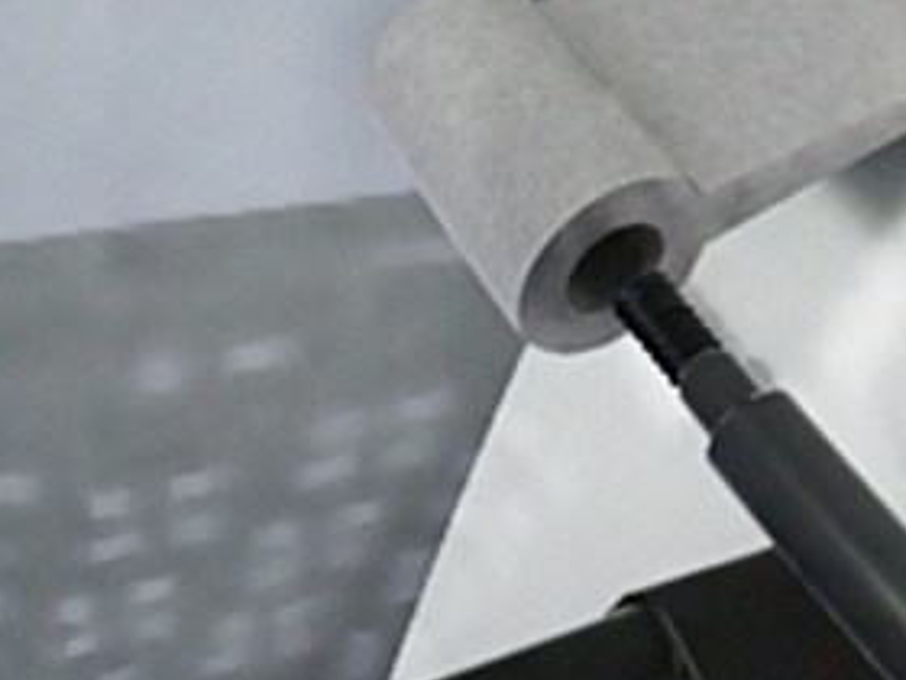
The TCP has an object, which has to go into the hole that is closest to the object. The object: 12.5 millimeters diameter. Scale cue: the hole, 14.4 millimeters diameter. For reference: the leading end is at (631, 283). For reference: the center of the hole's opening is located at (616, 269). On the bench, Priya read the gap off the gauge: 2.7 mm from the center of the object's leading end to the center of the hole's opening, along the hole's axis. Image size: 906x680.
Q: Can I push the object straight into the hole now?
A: Yes. It's lined up and straight, so slide it straight in.
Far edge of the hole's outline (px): (636, 294)
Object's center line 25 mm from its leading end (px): (747, 426)
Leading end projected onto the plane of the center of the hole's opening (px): (619, 268)
